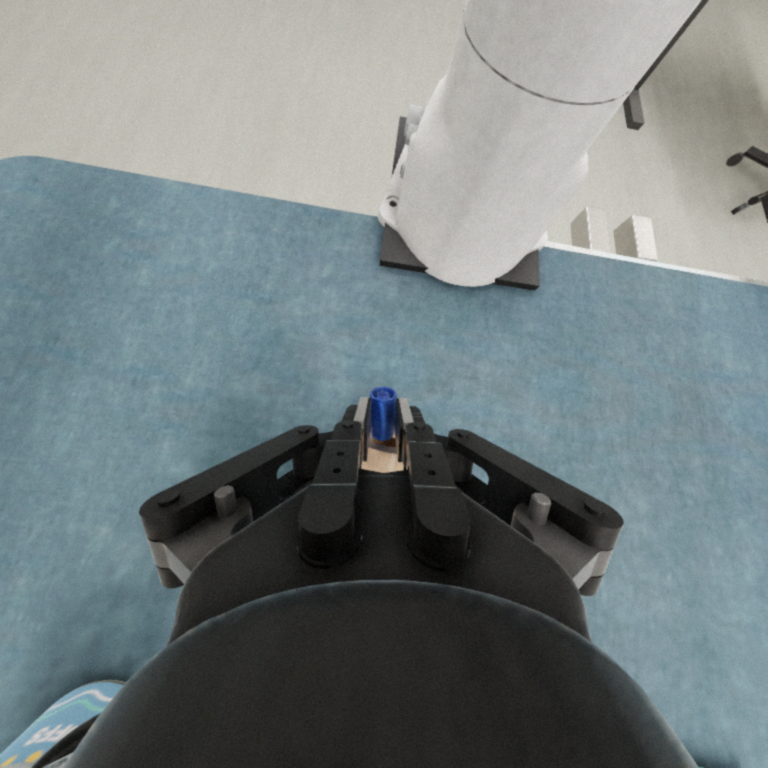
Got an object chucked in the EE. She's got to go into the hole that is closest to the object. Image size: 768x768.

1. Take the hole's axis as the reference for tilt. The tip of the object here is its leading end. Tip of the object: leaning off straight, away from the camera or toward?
Away
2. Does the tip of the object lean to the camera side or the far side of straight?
It leans to the far side, by 26°.
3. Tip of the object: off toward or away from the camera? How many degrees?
Away, 26°
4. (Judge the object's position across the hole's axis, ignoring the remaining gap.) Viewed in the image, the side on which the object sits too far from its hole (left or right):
Left
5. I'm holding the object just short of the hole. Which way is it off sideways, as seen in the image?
Left.
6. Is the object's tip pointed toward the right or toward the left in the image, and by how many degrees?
Toward the right, 6°
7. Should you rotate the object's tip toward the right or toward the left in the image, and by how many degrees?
Toward the left, 6°
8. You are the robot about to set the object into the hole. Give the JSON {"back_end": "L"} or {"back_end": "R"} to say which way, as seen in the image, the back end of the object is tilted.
{"back_end": "L"}
